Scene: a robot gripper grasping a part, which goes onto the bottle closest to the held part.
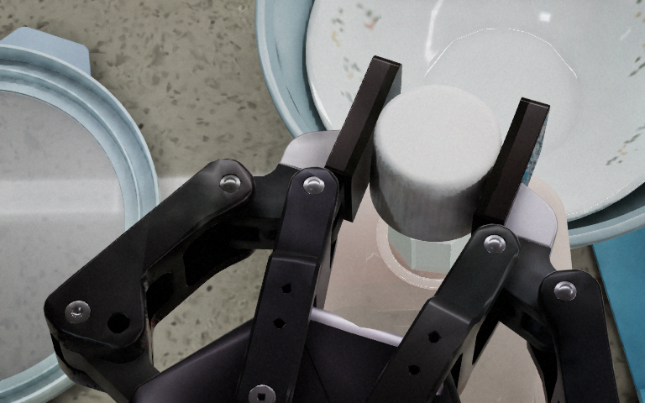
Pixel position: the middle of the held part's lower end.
(432,189)

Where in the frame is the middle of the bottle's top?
(437,198)

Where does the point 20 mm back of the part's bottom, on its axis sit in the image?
(437,143)

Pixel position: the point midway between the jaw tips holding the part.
(460,99)

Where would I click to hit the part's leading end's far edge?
(433,136)

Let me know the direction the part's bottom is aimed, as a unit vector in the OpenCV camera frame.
[0.00, 0.54, 0.84]

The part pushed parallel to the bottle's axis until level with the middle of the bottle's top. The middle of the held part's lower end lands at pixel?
(432,214)

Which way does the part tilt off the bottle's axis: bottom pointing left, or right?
Left

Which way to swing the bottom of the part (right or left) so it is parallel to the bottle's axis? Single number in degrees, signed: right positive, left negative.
3

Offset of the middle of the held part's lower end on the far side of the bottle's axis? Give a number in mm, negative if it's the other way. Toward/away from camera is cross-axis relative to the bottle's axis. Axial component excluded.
-5

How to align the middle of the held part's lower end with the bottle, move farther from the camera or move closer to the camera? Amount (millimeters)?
Farther, 5 mm

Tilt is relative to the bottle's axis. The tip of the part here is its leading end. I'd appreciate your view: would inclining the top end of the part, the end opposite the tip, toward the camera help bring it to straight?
Yes

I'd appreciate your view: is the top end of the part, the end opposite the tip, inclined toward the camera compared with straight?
No
